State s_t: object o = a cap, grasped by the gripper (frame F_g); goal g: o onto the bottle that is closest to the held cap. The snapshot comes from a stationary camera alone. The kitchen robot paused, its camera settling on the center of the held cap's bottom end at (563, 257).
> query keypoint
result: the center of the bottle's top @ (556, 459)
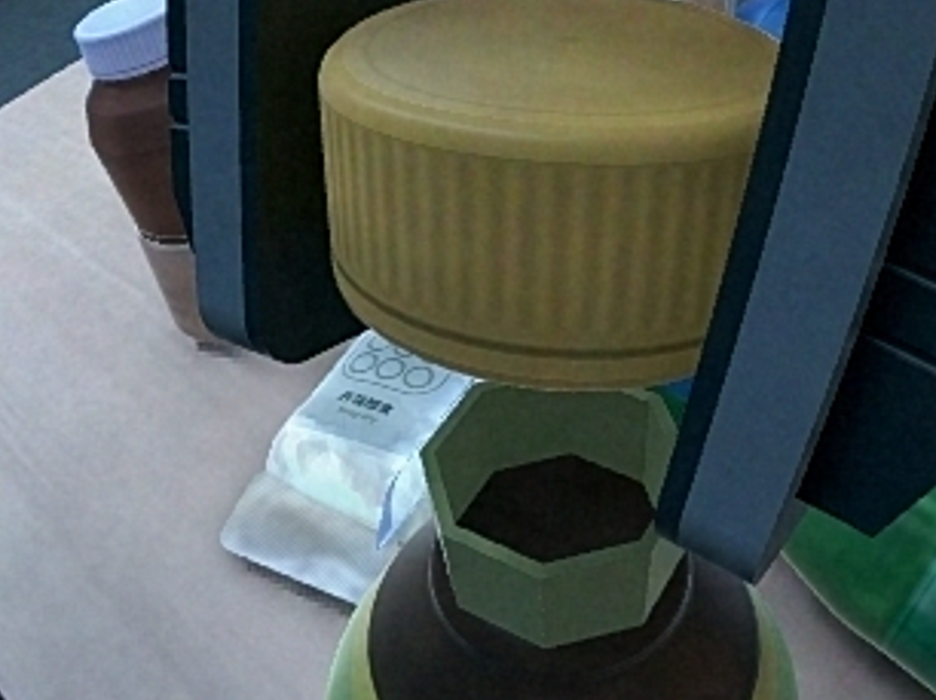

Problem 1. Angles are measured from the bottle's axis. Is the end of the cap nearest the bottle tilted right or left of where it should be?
left
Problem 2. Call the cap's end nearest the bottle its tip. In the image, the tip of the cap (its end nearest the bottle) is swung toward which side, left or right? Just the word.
left
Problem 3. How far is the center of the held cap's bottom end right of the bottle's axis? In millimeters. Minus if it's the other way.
1.4
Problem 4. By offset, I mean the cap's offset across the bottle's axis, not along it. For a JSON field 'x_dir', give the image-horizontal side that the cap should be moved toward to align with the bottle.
left
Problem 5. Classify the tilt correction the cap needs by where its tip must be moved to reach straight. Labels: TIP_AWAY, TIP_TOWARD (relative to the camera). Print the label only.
TIP_AWAY
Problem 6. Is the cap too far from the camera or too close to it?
Too close to the camera, by 3.0 mm.
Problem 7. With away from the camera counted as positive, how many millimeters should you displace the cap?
3.0 mm
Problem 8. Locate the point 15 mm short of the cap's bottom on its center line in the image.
(568, 59)
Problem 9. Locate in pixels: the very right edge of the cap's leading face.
(784, 270)
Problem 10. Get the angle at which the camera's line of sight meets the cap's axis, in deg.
58 degrees
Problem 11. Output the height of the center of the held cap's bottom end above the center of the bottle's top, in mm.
26.5 mm
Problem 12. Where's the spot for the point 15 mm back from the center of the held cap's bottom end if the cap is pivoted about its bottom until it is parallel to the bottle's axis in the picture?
(552, 69)
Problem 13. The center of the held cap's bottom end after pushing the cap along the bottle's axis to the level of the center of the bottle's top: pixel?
(571, 484)
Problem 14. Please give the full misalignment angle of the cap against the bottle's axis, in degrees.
8 degrees
